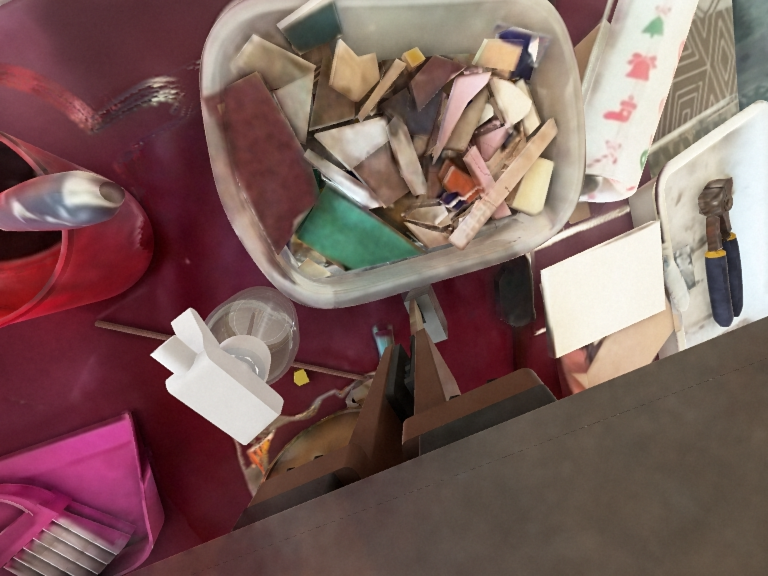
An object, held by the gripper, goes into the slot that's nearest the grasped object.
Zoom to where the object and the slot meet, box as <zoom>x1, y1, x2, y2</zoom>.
<zoom>360, 270, 460, 370</zoom>
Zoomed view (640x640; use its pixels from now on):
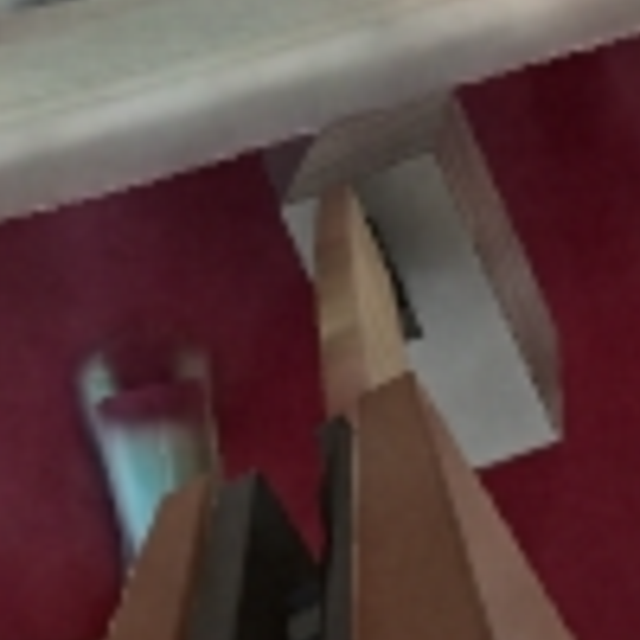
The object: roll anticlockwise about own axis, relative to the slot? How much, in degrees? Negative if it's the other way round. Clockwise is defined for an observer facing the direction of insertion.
-1
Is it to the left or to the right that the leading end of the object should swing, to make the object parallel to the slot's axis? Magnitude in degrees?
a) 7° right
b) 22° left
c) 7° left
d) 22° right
a
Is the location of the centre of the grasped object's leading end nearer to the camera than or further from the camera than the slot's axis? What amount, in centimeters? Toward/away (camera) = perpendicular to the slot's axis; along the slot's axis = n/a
nearer, 0.5 cm
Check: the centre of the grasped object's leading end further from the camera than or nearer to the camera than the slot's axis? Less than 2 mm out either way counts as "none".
nearer
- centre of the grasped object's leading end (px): (354, 235)
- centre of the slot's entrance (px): (380, 282)
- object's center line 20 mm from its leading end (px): (359, 290)
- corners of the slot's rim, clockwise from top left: (337, 229), (371, 215), (424, 336), (389, 349)
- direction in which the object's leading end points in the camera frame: [0.08, -0.22, 0.97]
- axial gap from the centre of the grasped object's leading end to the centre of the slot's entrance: 0.2 cm
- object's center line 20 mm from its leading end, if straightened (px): (335, 286)
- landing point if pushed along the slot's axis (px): (356, 230)
